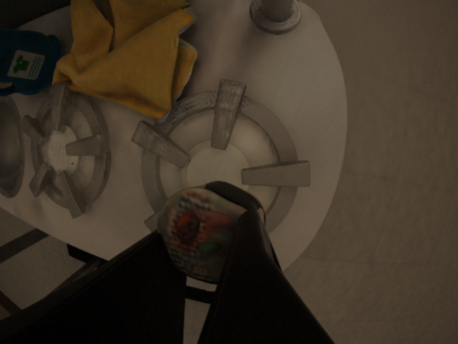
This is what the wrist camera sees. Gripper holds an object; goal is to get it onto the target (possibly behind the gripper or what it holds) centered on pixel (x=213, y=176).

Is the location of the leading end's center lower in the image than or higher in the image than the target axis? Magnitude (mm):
1 mm higher

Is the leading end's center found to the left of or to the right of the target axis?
Right

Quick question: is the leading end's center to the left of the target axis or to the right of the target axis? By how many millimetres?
23 mm right
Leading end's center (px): (225, 221)
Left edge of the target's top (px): (186, 175)
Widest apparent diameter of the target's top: 56 px
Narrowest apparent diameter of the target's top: 54 px
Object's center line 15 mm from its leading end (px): (217, 238)
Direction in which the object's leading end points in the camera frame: [0.16, -0.19, 0.97]
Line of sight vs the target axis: 17 degrees
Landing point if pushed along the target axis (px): (244, 176)
